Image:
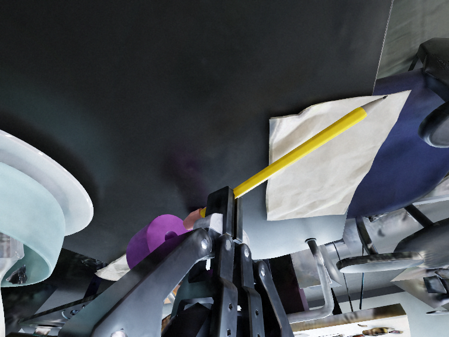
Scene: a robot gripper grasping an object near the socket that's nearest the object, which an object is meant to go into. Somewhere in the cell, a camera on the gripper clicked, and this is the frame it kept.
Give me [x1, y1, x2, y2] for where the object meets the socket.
[130, 180, 230, 280]
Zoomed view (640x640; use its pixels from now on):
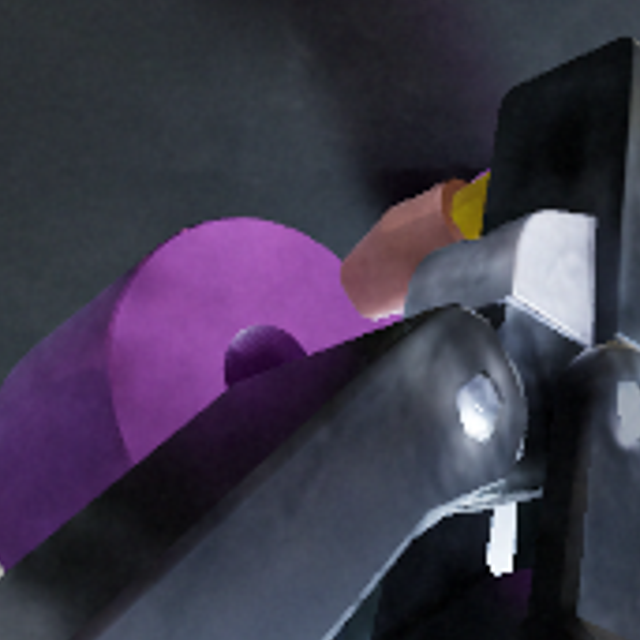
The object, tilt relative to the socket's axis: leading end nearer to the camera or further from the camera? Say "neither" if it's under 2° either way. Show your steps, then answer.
If it were straight, the object would be seen about 43° from end-on
It's seen about 50° from end-on
Its rear end leans 50 - 43 = 7° further from the camera, so its leading end points nearer to the camera
=> Nearer
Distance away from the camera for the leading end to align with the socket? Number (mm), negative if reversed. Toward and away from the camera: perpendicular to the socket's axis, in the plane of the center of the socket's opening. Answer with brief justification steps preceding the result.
Leading end at (353, 294), socket at (269, 374)
Gap along the axis ≈ 23.2 mm
Pushed straight in, it lands at (257, 359)
Its miss has a component of 2.6 px nearer to the camera
Scale that way ≈ 5.93 px/mm
Offset = 2.6 / 5.93 = 0.4 mm
=> 0.4
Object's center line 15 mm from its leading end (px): (431, 243)
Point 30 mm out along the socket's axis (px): (397, 289)
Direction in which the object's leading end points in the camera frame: [-0.76, 0.55, 0.36]
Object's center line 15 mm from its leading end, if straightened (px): (422, 246)
